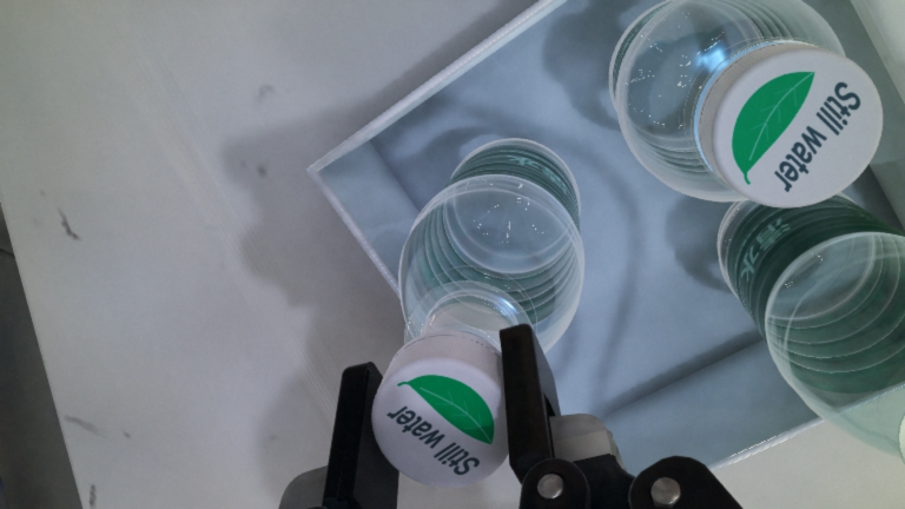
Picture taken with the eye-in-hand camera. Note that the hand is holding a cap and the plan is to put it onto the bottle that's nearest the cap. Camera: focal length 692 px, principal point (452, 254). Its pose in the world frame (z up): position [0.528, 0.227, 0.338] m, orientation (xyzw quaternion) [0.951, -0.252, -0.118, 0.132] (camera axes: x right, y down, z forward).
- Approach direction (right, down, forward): [0.16, -0.31, 0.94]
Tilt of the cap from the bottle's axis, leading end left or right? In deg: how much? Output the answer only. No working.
0.0 degrees
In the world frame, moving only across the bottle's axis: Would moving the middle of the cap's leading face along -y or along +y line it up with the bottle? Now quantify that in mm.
+y, 2.5 mm
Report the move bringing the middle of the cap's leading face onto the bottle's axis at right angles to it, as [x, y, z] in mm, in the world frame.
[3.1, 2.5, 0.0]
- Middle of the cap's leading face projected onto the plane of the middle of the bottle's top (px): (454, 385)
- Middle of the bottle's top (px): (459, 372)
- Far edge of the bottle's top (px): (446, 415)
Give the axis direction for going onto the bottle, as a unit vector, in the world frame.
[0.00, 0.00, -1.00]
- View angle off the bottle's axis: 29.2 degrees
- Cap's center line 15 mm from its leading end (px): (441, 425)
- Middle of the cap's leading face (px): (451, 394)
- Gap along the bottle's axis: 4.4 mm
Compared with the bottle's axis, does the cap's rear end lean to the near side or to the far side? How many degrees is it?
Near side, 3.3 degrees
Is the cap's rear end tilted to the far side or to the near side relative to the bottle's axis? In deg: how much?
Near side, 3.3 degrees
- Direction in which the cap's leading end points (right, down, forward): [0.14, -0.26, 0.96]
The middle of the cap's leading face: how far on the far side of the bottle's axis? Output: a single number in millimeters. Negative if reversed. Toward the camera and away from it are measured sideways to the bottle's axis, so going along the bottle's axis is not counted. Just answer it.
3.9
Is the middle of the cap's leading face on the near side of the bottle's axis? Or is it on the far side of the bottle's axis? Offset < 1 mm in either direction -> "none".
Far side
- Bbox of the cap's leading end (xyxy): [384, 329, 520, 455]
